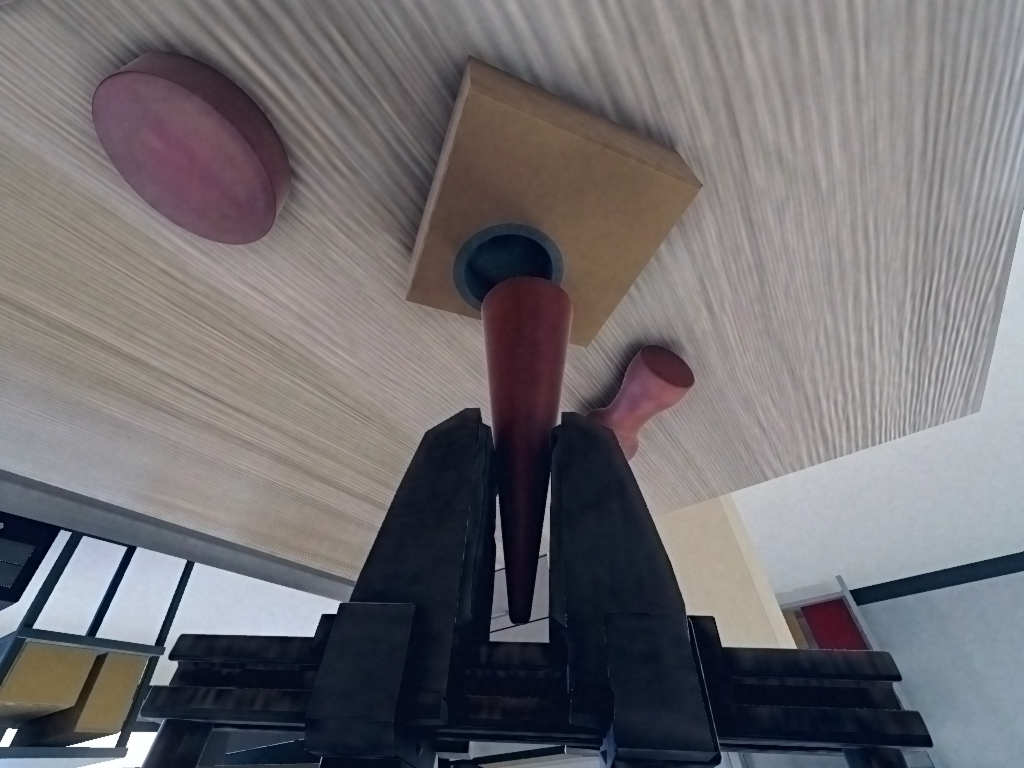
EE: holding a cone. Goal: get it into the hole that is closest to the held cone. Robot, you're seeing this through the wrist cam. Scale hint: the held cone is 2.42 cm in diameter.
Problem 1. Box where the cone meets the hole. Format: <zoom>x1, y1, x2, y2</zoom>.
<zoom>330, 140, 850, 660</zoom>
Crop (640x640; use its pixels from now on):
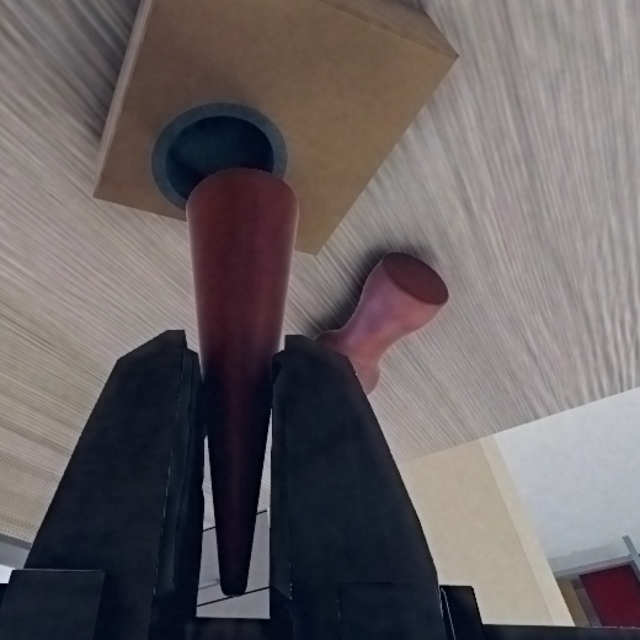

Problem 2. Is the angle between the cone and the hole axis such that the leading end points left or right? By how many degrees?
Right, 6 deg

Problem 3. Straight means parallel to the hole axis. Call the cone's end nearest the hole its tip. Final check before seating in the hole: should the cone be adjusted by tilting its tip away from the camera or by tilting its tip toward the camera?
It should be adjusted by tilting its tip 3° away from the camera.

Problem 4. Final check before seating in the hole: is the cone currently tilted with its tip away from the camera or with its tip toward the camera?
It is tilted with its tip 3° toward the camera.

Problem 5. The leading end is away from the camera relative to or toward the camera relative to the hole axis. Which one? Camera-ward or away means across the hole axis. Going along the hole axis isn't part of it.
Away

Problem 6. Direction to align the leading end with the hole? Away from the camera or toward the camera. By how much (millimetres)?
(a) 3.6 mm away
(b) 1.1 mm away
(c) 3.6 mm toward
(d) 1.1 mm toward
d

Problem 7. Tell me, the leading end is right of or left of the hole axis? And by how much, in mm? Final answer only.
Right, 3.6 mm

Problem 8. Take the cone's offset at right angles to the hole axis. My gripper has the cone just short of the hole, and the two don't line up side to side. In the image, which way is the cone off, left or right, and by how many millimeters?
Right, 3.6 mm
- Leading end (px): (242, 211)
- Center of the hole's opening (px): (219, 165)
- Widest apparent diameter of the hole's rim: 109 px
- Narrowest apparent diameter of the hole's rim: 91 px
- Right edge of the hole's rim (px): (274, 157)
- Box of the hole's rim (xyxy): [164, 116, 273, 208]
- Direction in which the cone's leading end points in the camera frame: [0.03, -0.79, 0.61]
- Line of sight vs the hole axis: 35 deg

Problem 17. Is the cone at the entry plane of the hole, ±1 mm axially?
No
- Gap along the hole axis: 16.2 mm
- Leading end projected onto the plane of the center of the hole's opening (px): (235, 166)
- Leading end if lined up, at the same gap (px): (225, 210)
